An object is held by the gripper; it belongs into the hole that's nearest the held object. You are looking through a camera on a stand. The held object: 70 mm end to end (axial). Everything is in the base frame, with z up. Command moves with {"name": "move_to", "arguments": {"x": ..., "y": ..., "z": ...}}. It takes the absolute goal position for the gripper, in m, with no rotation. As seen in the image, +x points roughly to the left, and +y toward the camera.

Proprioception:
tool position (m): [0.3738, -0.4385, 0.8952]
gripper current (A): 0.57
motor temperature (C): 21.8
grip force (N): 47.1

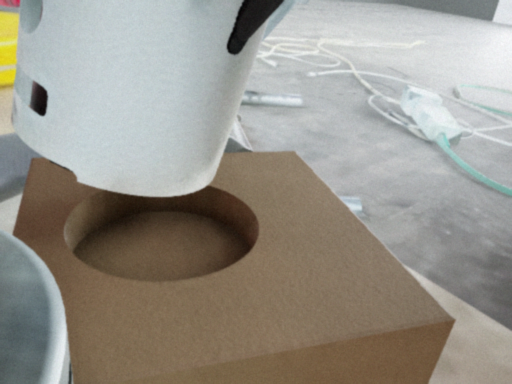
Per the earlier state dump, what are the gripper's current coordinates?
[0.3738, -0.4385, 0.8952]
